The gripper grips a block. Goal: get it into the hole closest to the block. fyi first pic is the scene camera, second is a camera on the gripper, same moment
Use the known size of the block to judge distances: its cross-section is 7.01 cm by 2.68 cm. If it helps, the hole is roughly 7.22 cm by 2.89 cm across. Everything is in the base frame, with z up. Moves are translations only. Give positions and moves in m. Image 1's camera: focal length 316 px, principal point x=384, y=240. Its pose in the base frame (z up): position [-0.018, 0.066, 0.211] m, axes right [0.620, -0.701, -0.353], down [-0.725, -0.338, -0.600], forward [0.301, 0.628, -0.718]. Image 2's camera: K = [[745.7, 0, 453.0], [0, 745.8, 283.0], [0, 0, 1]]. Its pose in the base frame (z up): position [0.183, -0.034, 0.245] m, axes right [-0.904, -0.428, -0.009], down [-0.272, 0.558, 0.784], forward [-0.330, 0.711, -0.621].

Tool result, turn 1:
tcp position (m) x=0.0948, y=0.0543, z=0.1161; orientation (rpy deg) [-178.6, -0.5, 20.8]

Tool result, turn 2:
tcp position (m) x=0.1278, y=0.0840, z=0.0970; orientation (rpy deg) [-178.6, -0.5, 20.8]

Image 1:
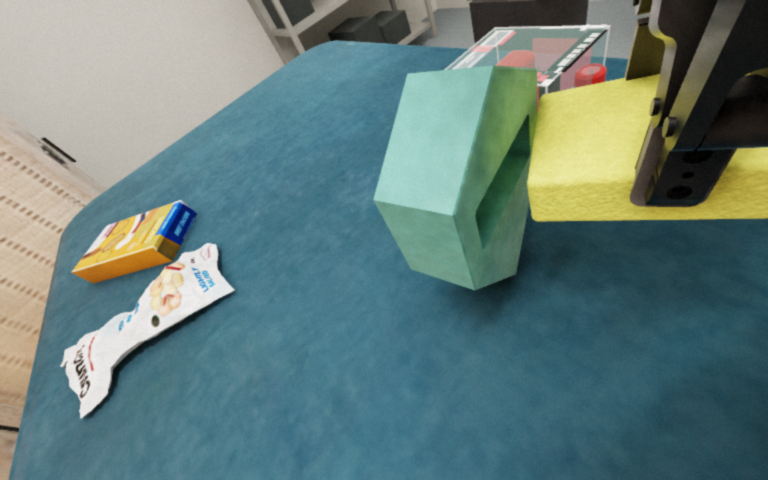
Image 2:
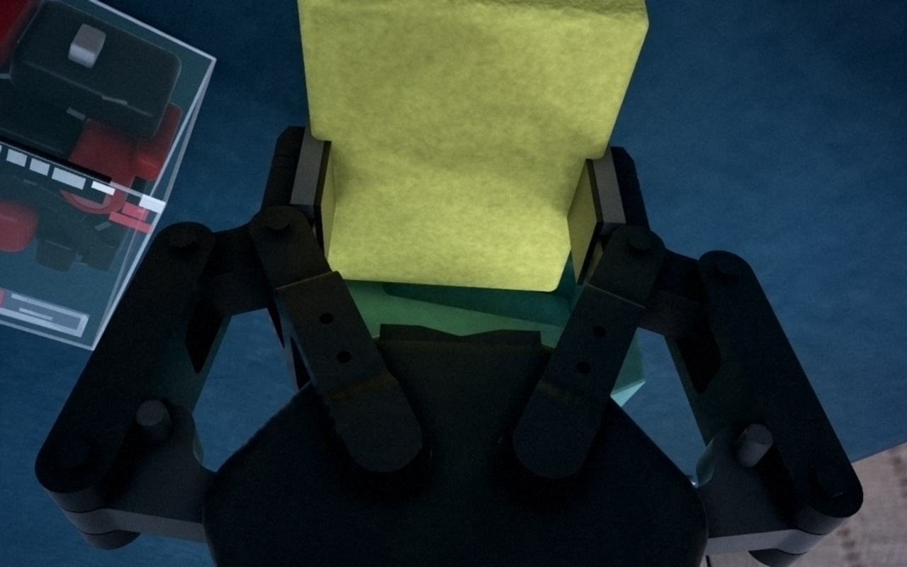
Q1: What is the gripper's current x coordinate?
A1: 0.1278 m
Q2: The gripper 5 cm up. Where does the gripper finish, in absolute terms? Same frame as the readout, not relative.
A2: x=0.1278, y=0.0840, z=0.1470
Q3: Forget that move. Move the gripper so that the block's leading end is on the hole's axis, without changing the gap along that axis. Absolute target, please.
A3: x=0.1088, y=0.0811, z=0.0963
